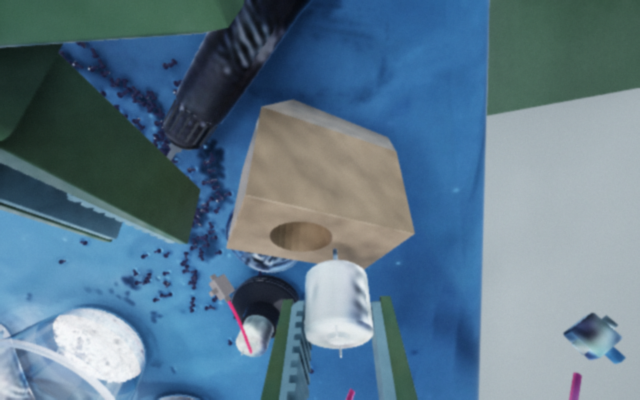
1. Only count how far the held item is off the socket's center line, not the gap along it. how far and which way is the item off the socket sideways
14.4 mm right

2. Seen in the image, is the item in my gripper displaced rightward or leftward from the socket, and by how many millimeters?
Rightward, 14.4 mm

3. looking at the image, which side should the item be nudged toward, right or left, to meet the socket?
left

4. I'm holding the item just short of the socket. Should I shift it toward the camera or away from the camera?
I should shift it toward the camera.

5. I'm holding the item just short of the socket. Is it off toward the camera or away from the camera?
It's off away from the camera.

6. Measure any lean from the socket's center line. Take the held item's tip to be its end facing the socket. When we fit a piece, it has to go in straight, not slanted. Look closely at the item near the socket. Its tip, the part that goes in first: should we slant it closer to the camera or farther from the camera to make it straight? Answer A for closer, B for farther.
A

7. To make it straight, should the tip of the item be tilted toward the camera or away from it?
The tip should be tilted 11° toward the camera.
